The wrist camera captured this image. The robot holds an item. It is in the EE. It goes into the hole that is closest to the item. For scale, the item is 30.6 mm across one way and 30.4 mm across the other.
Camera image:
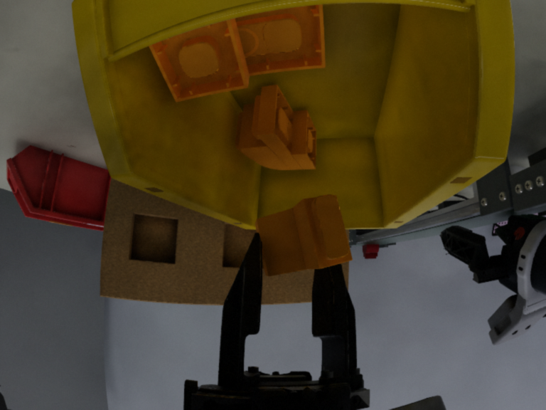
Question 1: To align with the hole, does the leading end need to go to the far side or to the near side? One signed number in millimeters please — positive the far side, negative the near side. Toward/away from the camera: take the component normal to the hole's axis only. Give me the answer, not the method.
-2.8
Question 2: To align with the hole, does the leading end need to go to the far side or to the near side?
Near side
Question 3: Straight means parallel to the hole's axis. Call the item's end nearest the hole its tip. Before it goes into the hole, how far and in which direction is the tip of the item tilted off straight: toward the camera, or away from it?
13° away from the camera
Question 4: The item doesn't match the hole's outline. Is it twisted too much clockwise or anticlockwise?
anticlockwise
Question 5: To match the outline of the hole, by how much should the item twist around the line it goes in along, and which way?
Clockwise, 13°.
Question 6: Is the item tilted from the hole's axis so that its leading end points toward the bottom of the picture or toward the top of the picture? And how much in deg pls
5° down
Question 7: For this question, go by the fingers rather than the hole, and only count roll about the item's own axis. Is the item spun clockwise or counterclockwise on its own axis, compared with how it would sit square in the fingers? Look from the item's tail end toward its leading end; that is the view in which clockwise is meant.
Counterclockwise
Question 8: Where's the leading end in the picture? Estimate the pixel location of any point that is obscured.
[286, 244]
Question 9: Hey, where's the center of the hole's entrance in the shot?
[245, 246]
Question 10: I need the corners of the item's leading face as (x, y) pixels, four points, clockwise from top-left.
[254, 222], [305, 213], [316, 264], [265, 276]
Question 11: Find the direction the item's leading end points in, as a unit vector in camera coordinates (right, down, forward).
[-0.16, 0.25, 0.95]
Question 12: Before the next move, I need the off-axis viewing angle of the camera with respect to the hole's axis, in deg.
17
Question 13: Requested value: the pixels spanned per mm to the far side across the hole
1.2
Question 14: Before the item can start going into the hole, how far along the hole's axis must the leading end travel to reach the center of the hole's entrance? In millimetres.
Can't tell exactly at this size: roughly 67 to 89 mm. A closer look would settle it.
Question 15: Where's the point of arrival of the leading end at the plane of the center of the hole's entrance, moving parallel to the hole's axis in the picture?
[248, 247]
